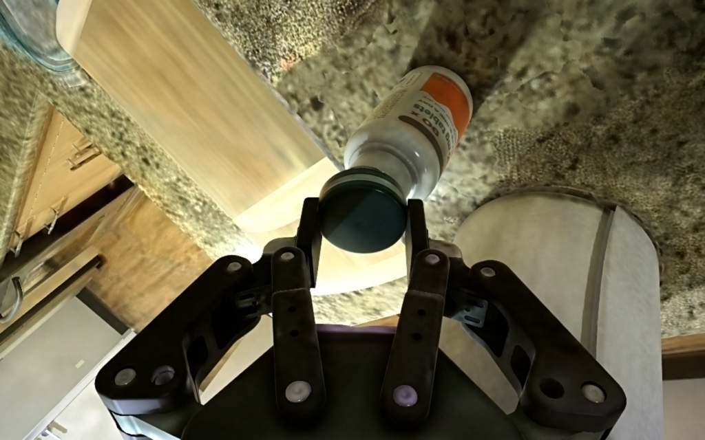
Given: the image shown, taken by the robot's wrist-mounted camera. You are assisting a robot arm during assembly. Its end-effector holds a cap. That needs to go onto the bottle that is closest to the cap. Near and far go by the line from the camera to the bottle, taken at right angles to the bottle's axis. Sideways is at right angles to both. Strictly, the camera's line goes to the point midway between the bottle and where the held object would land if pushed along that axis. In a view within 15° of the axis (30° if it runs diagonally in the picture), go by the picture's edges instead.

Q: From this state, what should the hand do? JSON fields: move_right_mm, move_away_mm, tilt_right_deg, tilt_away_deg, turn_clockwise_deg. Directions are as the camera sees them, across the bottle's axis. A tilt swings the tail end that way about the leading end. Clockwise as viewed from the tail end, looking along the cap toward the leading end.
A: {"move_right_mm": 0.4, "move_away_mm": 1.7, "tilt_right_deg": -18, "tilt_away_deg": 10, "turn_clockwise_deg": 0}
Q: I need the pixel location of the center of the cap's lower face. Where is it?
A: [362, 203]
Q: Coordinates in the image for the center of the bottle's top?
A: [370, 194]
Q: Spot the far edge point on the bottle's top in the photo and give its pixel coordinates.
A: [357, 213]
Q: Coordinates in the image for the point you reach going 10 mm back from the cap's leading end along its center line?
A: [361, 217]
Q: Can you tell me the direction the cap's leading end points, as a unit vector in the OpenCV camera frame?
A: [0.07, -0.65, 0.75]
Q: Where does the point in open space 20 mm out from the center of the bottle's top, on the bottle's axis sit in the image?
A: [352, 219]
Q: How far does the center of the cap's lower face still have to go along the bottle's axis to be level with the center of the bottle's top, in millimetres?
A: 10.1 mm
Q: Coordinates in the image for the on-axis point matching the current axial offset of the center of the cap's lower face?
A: [361, 206]
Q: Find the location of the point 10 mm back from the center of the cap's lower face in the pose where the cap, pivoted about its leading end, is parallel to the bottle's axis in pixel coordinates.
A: [353, 216]
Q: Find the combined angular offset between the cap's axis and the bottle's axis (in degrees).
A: 21
